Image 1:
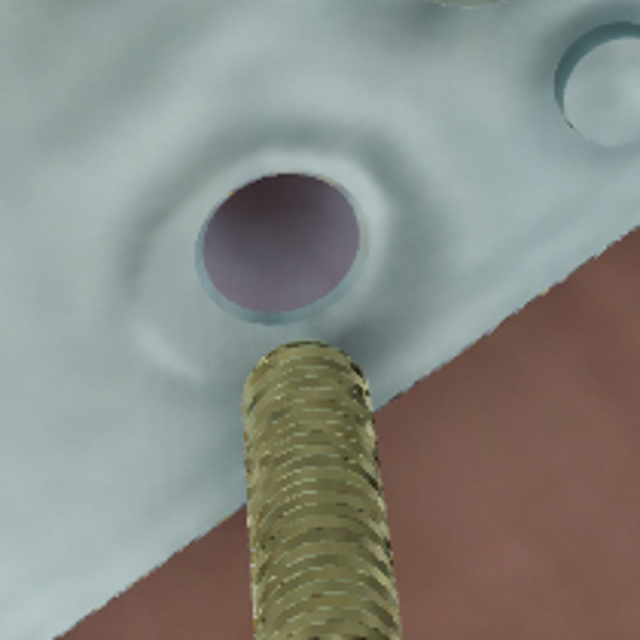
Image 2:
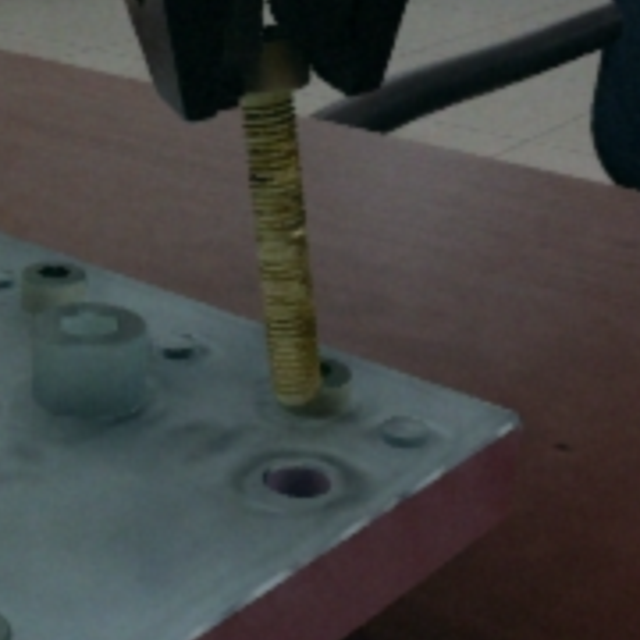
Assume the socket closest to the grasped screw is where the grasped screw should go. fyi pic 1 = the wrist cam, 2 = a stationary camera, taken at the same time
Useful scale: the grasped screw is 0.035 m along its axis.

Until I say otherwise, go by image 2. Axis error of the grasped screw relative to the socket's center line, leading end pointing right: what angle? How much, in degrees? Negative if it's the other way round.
8.9
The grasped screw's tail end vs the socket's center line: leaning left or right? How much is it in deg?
8.9° left
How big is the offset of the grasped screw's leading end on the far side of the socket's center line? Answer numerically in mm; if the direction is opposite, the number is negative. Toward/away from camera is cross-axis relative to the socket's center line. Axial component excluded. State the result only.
-1
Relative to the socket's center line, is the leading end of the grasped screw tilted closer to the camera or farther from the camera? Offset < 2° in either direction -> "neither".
closer
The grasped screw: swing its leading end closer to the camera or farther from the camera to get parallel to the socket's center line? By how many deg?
2.4° farther
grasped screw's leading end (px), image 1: (305, 383)
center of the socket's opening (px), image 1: (283, 248)
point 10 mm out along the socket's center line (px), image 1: (328, 386)
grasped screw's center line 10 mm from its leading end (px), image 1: (318, 522)
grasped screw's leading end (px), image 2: (298, 397)
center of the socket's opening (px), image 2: (298, 479)
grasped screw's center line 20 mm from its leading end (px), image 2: (277, 196)
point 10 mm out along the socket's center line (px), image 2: (305, 387)
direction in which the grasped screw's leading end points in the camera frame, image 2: [0.11, 0.93, 0.34]
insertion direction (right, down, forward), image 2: [-0.04, 0.92, 0.39]
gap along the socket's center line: 9 mm
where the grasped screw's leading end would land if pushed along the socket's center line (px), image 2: (292, 482)
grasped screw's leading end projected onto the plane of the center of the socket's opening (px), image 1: (265, 257)
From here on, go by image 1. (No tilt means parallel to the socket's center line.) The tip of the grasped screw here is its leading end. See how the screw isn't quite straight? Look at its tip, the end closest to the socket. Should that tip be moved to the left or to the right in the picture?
Left
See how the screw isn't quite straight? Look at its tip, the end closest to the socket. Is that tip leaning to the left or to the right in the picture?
Right
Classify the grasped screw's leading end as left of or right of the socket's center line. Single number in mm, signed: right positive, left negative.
-1
